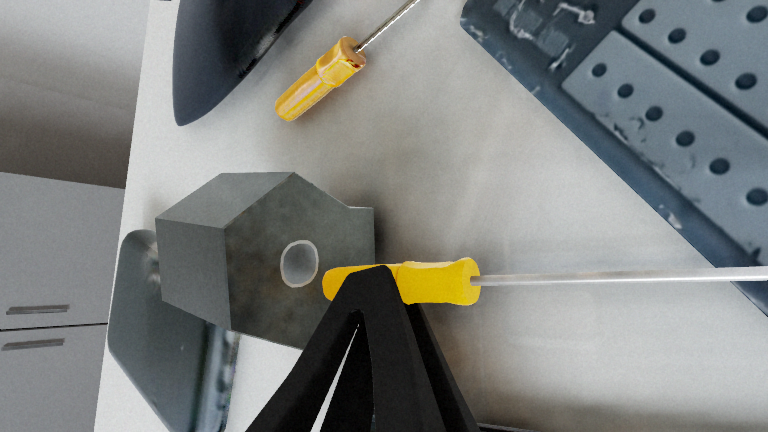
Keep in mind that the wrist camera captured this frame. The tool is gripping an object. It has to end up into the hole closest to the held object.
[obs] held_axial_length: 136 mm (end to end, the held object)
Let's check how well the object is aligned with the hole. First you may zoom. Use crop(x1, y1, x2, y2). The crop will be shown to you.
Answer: crop(270, 200, 470, 400)
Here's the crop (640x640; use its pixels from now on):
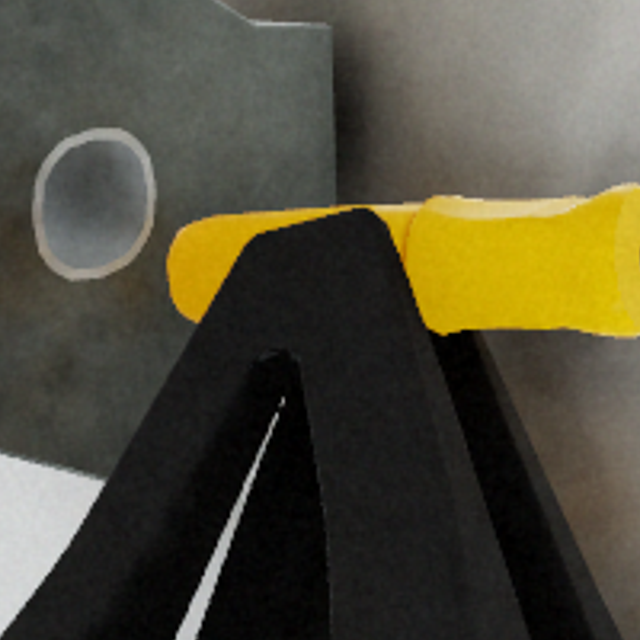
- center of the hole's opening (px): (96,203)
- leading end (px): (193,270)
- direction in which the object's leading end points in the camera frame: [-0.82, 0.11, 0.56]
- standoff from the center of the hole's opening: 6.7 mm
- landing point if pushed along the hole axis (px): (152,260)
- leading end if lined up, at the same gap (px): (137,212)
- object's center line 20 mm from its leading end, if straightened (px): (331,304)

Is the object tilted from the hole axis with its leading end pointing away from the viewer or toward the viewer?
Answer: toward

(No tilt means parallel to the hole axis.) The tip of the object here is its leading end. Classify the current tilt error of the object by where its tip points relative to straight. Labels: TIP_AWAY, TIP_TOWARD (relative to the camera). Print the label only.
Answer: TIP_TOWARD

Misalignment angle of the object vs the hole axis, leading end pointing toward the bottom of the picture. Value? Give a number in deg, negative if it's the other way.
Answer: 11

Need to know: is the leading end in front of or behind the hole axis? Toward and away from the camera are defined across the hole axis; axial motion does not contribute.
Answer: behind

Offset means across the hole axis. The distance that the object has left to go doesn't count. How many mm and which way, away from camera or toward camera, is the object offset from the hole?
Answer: 9.3 mm away from the camera.
